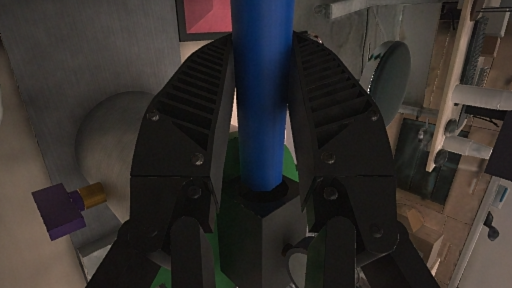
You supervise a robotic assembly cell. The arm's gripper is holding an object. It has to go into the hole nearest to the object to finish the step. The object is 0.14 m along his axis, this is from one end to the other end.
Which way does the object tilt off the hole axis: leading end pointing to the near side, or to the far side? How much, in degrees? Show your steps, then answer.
If it were straight, the object would be seen about 59° from end-on
It's seen about 44° from end-on
Its tail end leans 59 - 44 = 15° to the near side, so its leading end points to the far side
Final answer: Far side, 15°
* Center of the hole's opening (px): [262, 187]
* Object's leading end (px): [261, 177]
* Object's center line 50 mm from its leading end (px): [261, 98]
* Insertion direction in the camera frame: [0.00, 0.91, 0.41]
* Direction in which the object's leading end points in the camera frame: [0.01, 0.77, 0.63]
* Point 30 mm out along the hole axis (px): [262, 137]
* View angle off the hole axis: 57°
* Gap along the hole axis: 5.0 mm
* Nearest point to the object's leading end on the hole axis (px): [262, 179]
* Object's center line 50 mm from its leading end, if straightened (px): [262, 87]
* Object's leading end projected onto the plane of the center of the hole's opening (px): [261, 184]
